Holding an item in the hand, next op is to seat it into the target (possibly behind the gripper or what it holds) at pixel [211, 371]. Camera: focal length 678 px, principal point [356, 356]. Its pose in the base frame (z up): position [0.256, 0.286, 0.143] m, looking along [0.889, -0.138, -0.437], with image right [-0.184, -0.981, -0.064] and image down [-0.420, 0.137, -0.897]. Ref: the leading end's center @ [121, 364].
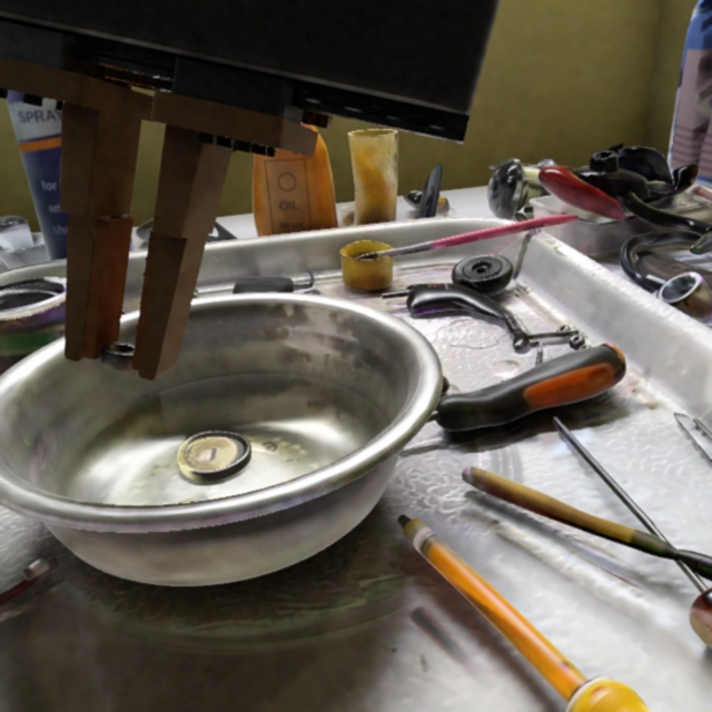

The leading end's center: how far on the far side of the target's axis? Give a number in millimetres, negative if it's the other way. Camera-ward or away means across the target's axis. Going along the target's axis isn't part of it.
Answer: -29.3

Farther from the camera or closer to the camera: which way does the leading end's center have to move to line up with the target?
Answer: farther

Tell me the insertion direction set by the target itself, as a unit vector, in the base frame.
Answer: [0.00, 0.00, -1.00]

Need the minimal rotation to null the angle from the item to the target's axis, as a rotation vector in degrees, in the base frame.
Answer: [-17, -6, 0]

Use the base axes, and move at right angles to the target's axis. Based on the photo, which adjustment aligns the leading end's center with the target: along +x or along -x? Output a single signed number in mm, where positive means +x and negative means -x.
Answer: 32.3

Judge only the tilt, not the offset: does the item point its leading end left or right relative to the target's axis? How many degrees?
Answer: 17.4° left

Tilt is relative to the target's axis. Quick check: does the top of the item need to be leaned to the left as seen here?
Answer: Yes.

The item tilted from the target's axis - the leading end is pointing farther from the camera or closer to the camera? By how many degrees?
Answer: 4.0° closer

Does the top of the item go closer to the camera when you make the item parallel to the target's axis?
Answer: yes

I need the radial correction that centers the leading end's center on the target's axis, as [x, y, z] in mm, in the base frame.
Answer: [32.3, -19.0, 0.0]

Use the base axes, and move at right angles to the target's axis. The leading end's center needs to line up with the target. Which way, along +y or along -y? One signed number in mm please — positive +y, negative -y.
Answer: -19.0
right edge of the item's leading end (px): [142, 366]
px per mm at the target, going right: 3.3
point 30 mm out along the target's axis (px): [195, 280]
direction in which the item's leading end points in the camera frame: [-0.20, 0.94, 0.28]
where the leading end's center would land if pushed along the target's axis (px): [138, 435]
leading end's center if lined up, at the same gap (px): [200, 308]
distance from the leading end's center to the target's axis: 37.5 mm
